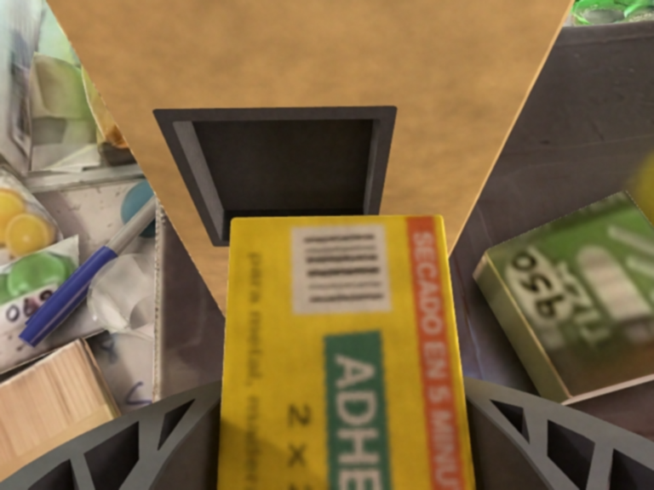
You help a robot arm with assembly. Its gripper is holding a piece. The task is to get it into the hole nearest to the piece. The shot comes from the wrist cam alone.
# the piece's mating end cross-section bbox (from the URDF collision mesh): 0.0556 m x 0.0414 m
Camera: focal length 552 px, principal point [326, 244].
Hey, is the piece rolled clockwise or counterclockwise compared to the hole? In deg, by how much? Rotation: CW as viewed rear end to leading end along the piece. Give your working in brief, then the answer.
Across its leading end, its midline runs from [250, 269] to [420, 261]
Matched to the hole, that would run from [249, 268] to [420, 262]
So it's rolled about 0°
=> 0°
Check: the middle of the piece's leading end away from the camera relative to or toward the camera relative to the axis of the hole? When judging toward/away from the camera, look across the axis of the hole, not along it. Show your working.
Leading end at [335, 265], hole at [286, 191]
Gap along the axis ≈ 18.4 mm
Pushed straight in, it lands at [334, 198]
Its miss has a component of 7.4 px away from the camera
Scale that way ≈ 2.01 px/mm
Offset = 7.4 / 2.01 = 3.7 mm
=> Away
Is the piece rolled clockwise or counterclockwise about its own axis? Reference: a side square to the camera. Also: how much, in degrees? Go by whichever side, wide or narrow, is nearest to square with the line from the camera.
Clockwise, 1°
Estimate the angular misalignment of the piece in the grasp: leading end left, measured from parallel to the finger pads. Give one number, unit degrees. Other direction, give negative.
1
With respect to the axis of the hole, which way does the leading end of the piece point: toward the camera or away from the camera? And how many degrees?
Toward, 1°
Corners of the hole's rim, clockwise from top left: [171, 121], [380, 118], [364, 239], [221, 241]
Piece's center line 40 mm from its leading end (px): [344, 441]
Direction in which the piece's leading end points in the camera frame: [-0.04, -0.91, 0.41]
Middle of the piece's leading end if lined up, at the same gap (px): [284, 259]
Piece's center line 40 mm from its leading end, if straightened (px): [339, 441]
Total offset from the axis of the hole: 12.6 mm
